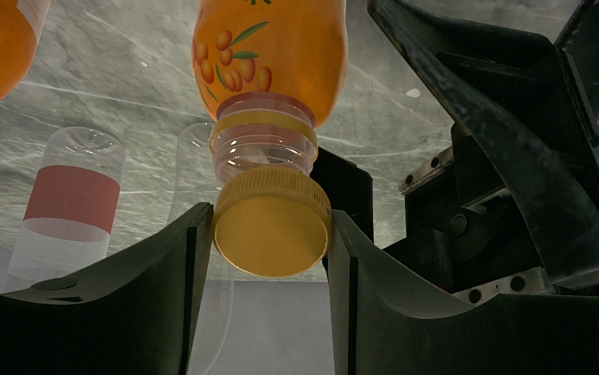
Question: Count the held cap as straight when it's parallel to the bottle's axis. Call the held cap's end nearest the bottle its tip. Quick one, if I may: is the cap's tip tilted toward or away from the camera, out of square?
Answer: Away
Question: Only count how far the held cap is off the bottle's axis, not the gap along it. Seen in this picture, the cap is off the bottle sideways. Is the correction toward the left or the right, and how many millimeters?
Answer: Toward the left, 5.0 mm
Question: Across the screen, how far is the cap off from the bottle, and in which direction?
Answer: 5.0 mm to the right
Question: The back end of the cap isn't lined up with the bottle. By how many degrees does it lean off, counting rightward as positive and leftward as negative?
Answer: -2°
